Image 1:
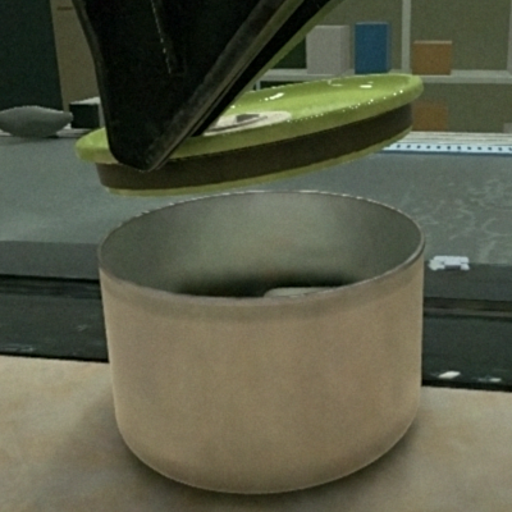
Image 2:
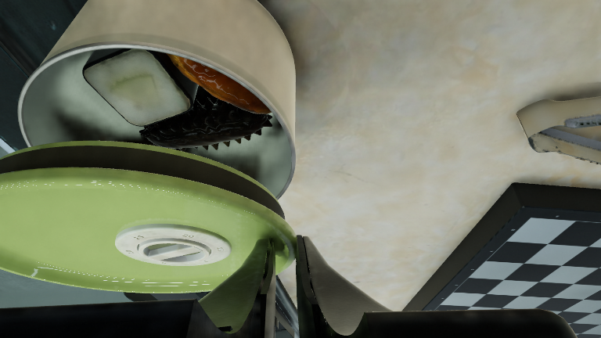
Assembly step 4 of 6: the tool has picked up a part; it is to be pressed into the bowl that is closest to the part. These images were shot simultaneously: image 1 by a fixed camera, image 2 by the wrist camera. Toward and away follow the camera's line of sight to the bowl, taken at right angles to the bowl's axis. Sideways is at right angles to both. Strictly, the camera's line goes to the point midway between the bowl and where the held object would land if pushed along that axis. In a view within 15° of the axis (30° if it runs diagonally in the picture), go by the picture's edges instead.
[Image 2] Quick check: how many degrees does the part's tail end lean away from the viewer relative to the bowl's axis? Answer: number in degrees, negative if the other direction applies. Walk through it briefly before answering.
Leading end at [147, 217]
10 mm back along its center line: [143, 241]
If it were straight, that would be at [140, 240]
The difference has a component of 1.5 px away from the viewer
At about 1.23 px/mm, that's 1.5 / 1.23 = 1.2 mm
Its tail end leans asin(1.2 / 10) = 7° that way, so its leading end points toward the viewer
Final answer: 7
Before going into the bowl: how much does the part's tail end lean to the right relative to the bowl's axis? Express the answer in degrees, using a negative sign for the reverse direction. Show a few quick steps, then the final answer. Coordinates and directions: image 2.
Leading end at [147, 217]
10 mm back along its center line: [143, 241]
If it were straight, that would be at [140, 240]
The difference has a component of 3.2 px to the right
At about 2.8 px/mm, that's 3.2 / 2.8 = 1.1 mm
Its tail end leans asin(1.1 / 10) = 6° that way, so its leading end points to the left
Final answer: 6
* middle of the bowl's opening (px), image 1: [265, 235]
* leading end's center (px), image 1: [261, 151]
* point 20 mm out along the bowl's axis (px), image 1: [263, 181]
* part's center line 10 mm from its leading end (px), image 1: [255, 123]
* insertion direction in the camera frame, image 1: [0.00, 0.97, 0.26]
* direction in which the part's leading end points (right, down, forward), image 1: [0.17, 0.95, 0.25]
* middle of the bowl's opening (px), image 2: [167, 158]
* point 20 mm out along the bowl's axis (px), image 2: [155, 194]
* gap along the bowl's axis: 30.8 mm
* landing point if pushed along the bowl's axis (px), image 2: [166, 158]
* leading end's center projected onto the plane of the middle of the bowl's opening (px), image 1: [264, 235]
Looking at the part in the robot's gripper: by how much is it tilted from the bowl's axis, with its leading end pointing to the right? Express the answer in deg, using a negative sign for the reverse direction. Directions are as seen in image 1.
10
